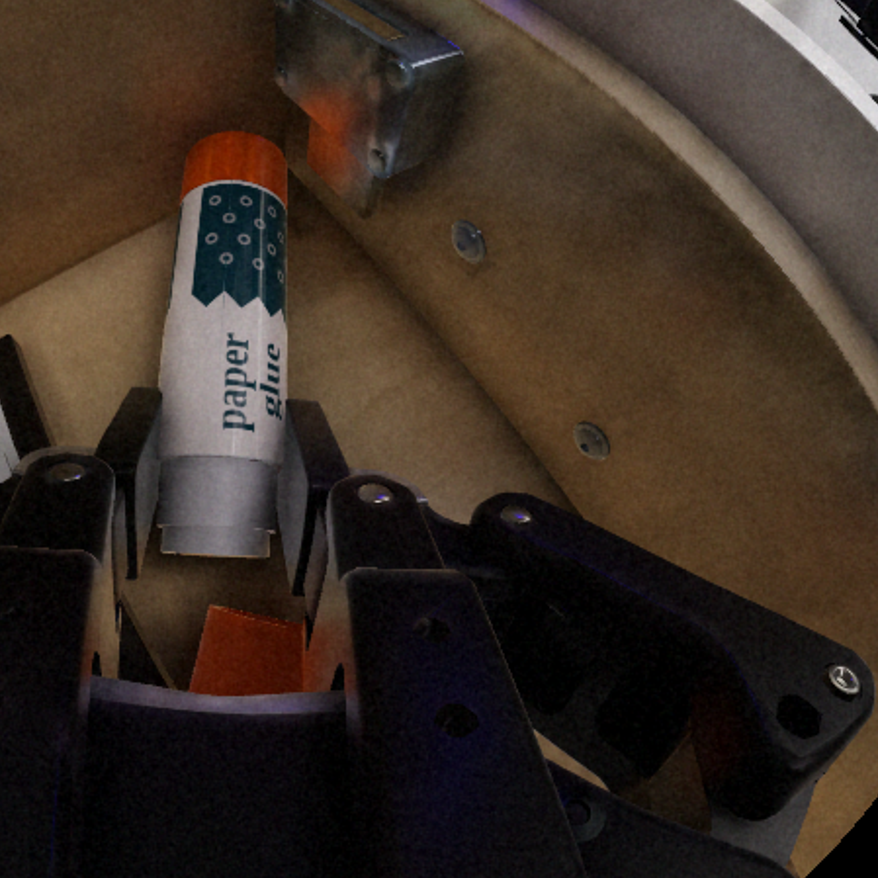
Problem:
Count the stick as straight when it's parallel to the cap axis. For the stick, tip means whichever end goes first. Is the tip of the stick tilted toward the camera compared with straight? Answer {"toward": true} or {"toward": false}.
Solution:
{"toward": false}
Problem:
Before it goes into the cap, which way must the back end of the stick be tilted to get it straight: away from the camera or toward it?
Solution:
The back end must be tilted 2.5° away from the camera.
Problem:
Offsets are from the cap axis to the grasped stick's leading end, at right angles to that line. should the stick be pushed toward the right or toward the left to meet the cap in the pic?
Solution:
toward the right
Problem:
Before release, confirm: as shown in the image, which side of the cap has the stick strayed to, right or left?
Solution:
Left
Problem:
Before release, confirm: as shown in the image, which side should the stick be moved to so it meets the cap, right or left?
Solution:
Right
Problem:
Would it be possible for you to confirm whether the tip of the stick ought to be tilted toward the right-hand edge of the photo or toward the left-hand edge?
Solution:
It ought to be tilted toward the left-hand edge.
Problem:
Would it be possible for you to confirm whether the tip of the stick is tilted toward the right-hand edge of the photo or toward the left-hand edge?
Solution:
It is tilted toward the right-hand edge.
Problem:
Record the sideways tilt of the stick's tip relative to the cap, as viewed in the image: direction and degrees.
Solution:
Right, 12.6°
